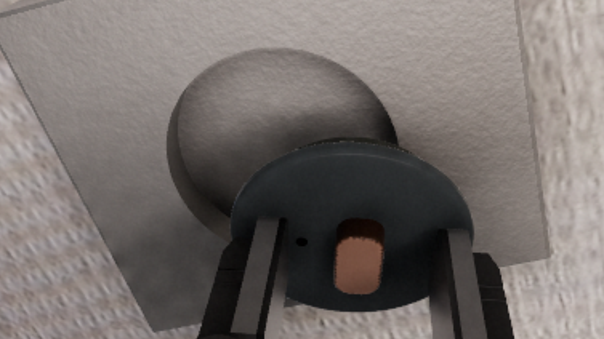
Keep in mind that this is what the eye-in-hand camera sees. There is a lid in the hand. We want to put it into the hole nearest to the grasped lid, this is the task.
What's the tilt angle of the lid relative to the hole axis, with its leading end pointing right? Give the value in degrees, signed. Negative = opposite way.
-2

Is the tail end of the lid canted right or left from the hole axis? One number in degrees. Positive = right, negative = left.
+2

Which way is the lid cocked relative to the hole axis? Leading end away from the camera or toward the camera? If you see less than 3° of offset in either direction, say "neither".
Toward

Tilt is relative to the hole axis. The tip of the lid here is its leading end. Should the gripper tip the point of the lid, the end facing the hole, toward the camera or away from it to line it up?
Away from it

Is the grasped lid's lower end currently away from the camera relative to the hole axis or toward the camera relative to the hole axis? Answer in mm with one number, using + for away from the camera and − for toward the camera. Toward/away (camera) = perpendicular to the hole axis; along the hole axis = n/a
+4

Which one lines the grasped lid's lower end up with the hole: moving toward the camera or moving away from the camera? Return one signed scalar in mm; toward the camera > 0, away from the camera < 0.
+4
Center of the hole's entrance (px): x=283, y=162
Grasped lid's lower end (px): x=353, y=207
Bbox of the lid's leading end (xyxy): [260, 135, 446, 266]
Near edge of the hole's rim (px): x=298, y=49
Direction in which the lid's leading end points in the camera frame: [0.03, -0.73, 0.68]
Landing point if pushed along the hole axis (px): x=354, y=189
